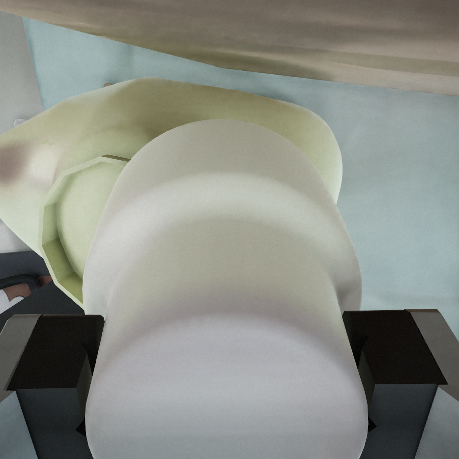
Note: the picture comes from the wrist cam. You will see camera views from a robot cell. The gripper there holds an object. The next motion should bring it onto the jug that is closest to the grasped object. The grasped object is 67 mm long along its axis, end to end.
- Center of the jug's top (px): [113, 242]
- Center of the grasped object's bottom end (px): [219, 227]
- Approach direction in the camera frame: [0.24, -0.24, 0.94]
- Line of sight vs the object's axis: 25 degrees
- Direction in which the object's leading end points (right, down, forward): [0.01, -0.42, 0.91]
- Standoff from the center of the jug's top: 0.85 cm
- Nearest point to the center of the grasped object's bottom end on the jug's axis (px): [100, 251]
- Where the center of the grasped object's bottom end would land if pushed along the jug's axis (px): [225, 220]
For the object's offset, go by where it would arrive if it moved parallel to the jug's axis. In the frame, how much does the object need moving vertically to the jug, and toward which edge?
9.1 mm, toward the bottom edge
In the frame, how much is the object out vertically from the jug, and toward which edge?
9.1 mm, toward the top edge
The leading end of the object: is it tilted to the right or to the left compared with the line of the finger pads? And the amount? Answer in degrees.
0 degrees
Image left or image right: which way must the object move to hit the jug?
Image left
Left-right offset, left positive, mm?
-34.2 mm
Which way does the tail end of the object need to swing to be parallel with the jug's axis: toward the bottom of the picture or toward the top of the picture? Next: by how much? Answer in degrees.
Up, 10 degrees
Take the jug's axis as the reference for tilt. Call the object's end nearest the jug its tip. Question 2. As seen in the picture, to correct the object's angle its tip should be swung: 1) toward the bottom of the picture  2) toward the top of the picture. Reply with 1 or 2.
1
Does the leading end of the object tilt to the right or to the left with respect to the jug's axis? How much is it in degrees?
Left, 13 degrees
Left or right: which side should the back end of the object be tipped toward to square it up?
Left
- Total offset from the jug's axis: 3.54 cm
